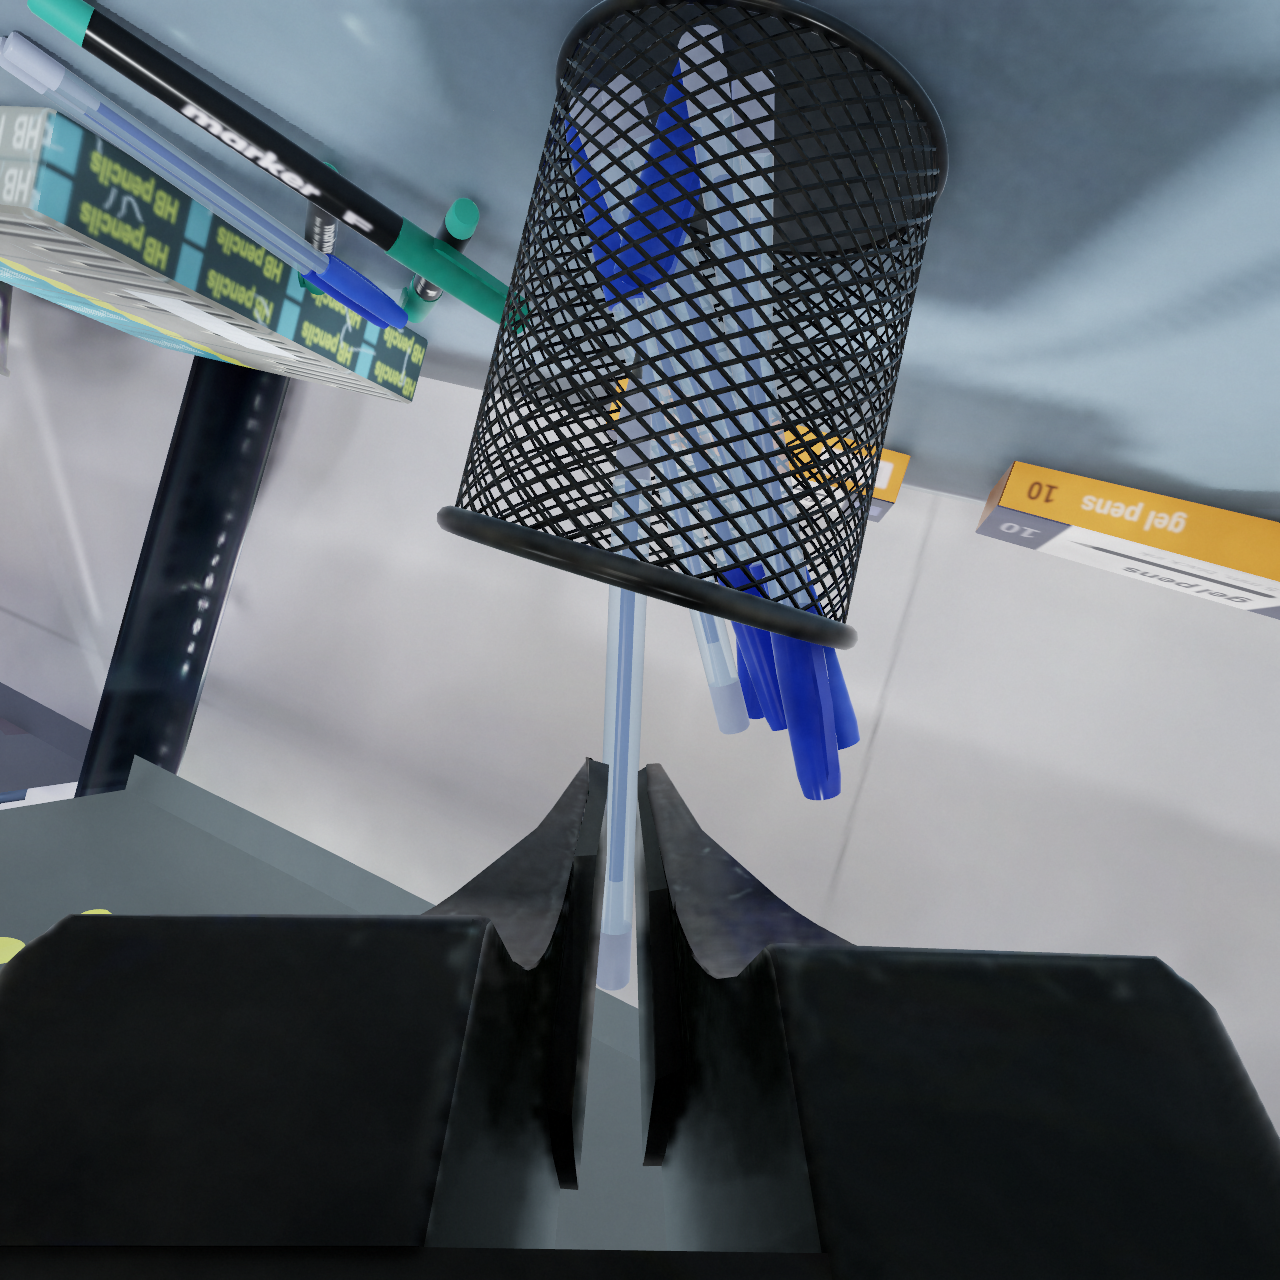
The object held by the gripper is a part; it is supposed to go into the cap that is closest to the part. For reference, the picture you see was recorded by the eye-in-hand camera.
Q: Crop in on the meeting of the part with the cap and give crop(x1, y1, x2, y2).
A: crop(490, 210, 810, 530)
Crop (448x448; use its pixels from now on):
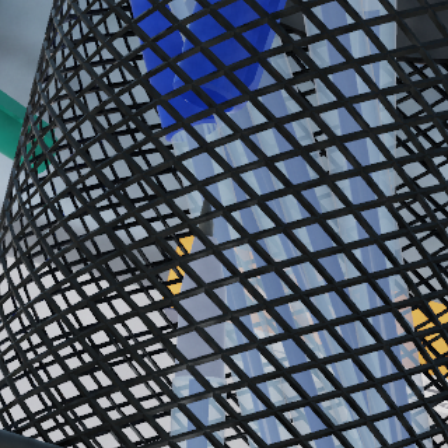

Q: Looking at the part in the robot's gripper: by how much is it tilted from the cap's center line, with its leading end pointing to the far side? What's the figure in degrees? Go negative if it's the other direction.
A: 2

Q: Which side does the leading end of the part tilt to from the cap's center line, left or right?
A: Left

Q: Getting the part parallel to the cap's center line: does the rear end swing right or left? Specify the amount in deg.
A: 14 degrees left

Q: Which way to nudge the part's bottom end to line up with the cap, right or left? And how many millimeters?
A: 4 mm left

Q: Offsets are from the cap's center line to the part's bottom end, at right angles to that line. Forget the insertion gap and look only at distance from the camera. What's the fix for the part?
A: Move it toward the camera.

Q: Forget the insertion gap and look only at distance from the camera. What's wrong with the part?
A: Too far from the camera.
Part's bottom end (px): (207, 193)
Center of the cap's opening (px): (206, 98)
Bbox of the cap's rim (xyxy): [179, 84, 233, 112]
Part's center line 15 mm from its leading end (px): (202, 306)
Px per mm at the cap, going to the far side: 2.8
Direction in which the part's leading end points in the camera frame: [0.04, -0.99, -0.09]

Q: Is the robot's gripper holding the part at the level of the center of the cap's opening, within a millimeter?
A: No
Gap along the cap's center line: 11 mm
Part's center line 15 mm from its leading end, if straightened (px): (176, 301)
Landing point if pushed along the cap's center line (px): (230, 114)
